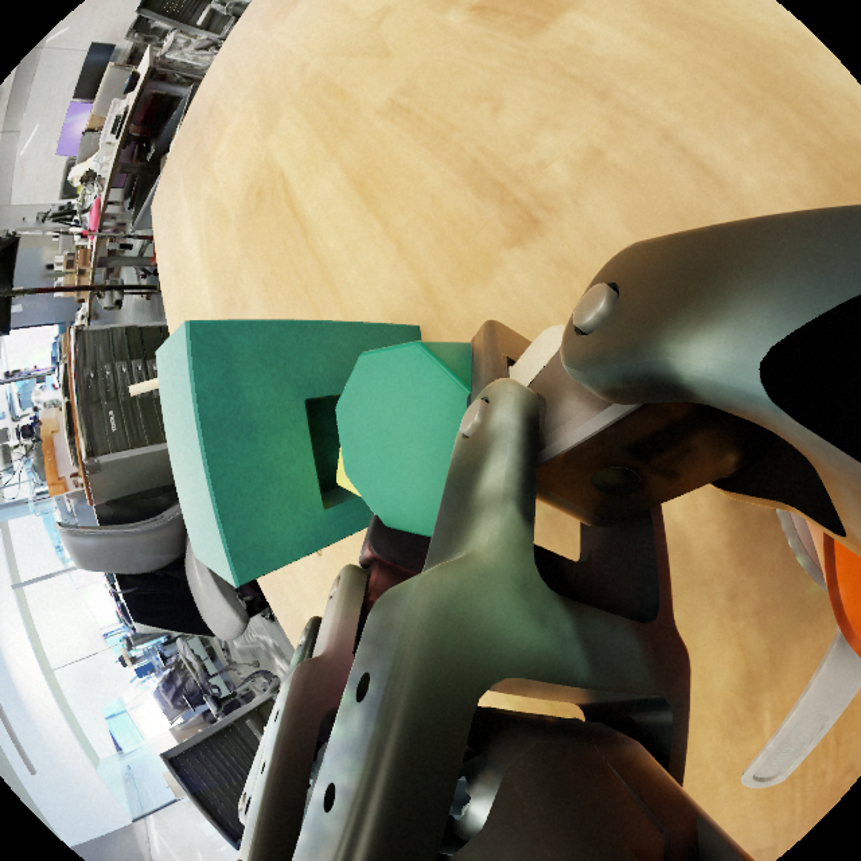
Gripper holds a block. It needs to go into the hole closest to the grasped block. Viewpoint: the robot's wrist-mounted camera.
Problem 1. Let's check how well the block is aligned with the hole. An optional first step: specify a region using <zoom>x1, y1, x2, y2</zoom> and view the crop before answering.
<zoom>130, 190, 580, 640</zoom>
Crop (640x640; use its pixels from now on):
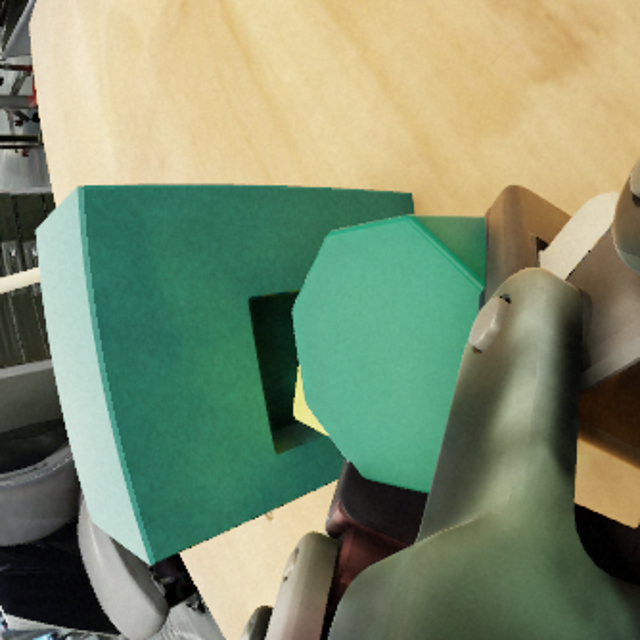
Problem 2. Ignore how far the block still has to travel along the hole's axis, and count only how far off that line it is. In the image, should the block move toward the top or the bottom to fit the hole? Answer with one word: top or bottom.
bottom
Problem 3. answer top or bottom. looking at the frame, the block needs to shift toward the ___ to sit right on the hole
bottom
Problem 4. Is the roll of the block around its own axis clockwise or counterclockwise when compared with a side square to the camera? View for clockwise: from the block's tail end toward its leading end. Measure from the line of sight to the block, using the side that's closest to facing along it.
counterclockwise
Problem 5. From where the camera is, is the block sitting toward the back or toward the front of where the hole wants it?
front
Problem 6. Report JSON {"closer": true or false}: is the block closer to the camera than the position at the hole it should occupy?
{"closer": true}
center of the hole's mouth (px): x=320, y=361
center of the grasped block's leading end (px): x=376, y=338
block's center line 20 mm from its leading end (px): x=467, y=337
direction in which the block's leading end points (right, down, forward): [-0.78, 0.00, 0.63]
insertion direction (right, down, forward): [-0.79, 0.04, 0.61]
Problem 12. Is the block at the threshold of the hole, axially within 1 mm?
no
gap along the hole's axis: 39 mm
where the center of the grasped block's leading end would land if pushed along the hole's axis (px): x=255, y=345
